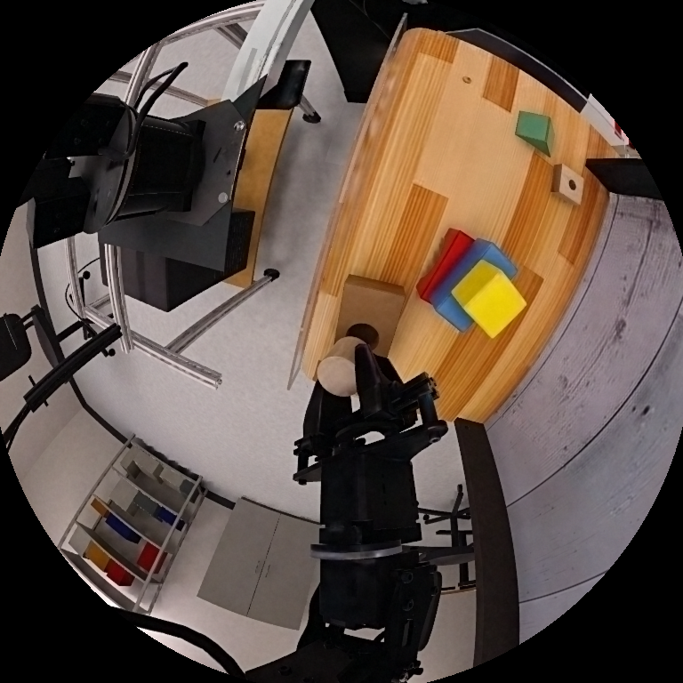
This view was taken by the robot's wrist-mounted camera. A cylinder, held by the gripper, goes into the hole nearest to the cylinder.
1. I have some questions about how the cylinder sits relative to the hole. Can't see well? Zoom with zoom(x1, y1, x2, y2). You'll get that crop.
zoom(290, 260, 440, 410)
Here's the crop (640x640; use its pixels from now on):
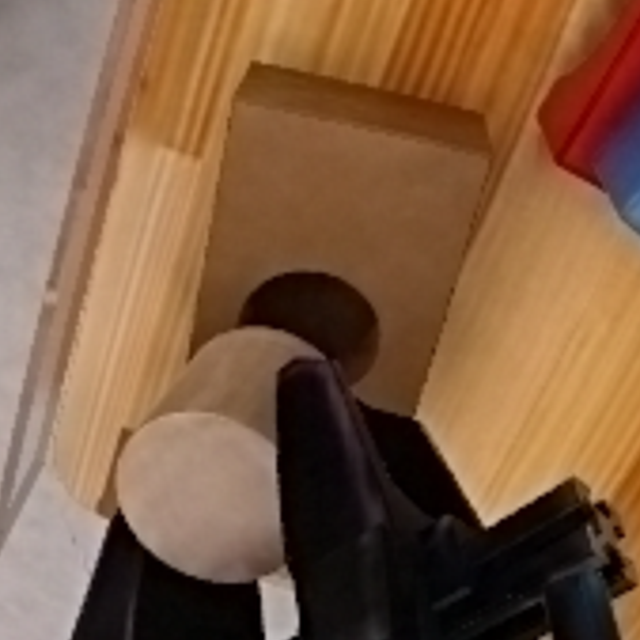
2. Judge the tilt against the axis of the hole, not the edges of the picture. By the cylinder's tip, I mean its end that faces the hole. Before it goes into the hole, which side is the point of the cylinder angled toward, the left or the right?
It's angled toward the right.
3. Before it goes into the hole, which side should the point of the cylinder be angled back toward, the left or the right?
It should be angled back toward the left.
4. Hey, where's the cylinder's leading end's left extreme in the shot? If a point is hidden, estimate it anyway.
(184, 382)
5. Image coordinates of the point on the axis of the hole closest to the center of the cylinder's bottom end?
(288, 449)
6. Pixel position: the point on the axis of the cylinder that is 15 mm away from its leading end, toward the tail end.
(239, 450)
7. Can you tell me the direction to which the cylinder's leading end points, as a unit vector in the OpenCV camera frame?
[0.30, -0.40, 0.86]
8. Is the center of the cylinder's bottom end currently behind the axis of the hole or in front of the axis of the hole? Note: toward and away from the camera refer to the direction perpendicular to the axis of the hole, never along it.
In front
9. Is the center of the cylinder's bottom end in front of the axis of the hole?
Yes
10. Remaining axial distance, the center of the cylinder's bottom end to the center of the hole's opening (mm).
39 mm
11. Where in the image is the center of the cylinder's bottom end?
(265, 405)
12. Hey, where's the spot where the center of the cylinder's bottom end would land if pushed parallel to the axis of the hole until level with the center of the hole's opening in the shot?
(289, 297)
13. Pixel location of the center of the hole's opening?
(308, 336)
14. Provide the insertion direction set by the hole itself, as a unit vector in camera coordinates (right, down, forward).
[0.16, -0.50, 0.85]
